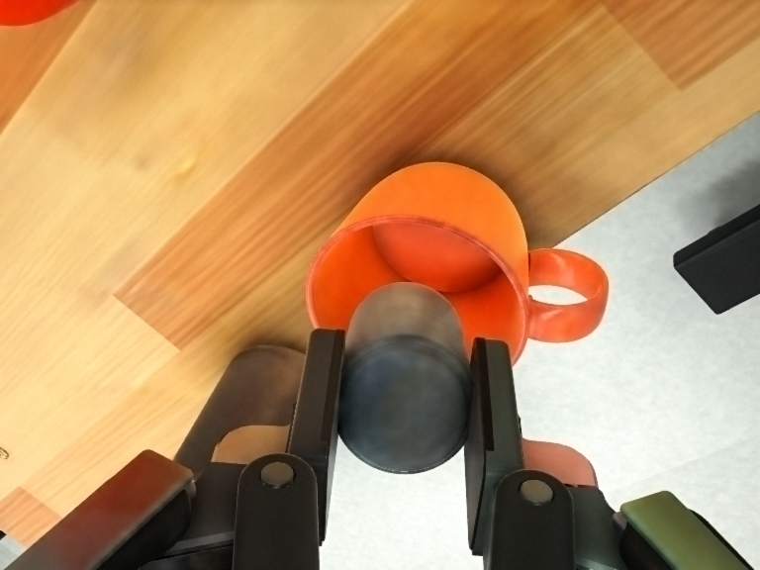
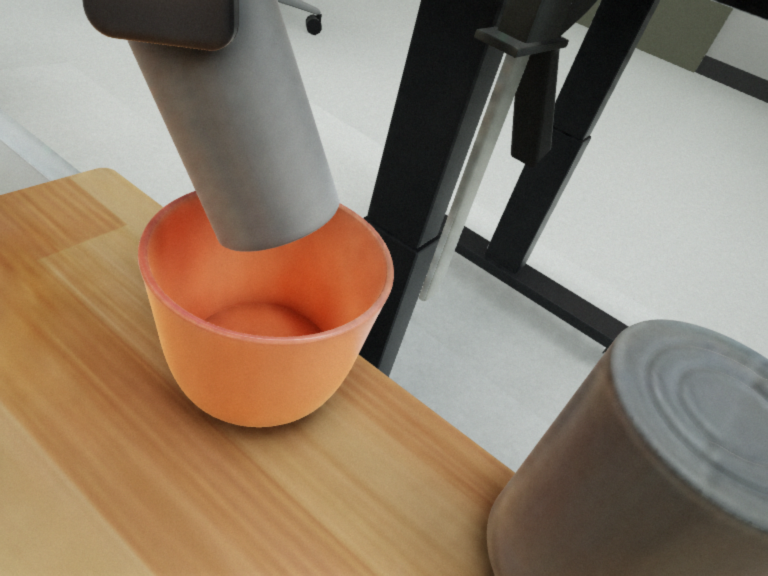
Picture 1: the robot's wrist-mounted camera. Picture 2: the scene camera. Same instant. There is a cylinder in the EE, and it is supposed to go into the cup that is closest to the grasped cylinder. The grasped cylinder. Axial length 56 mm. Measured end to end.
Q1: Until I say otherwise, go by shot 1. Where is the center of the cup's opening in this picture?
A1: (414, 314)
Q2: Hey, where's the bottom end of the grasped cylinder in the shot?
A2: (405, 337)
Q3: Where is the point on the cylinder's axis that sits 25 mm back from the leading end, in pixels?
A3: (404, 366)
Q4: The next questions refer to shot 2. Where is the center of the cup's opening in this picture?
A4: (273, 249)
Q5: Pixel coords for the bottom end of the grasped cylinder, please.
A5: (279, 220)
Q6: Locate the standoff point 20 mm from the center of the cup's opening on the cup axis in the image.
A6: (282, 175)
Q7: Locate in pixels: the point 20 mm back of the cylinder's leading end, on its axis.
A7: (247, 133)
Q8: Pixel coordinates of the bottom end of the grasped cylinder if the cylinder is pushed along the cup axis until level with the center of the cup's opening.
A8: (276, 250)
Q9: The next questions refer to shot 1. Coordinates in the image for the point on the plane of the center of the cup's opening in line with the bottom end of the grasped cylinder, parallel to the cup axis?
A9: (412, 315)
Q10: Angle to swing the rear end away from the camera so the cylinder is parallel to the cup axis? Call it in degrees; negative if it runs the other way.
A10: 27.4
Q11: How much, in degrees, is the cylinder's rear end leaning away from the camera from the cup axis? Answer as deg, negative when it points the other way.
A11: -27.4
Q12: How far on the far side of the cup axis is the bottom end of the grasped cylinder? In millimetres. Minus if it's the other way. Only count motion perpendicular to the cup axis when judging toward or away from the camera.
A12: 1
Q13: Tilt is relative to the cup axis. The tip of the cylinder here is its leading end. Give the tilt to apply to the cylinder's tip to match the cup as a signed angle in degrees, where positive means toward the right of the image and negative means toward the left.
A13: +4.7°
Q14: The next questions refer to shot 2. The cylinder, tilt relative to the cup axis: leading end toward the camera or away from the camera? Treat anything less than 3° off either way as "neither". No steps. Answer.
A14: Toward
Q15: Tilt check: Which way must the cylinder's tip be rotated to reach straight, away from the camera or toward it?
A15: The tip must be rotated 11.3° away from the camera.
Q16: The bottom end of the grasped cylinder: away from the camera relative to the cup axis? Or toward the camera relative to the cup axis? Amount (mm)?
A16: 0 mm
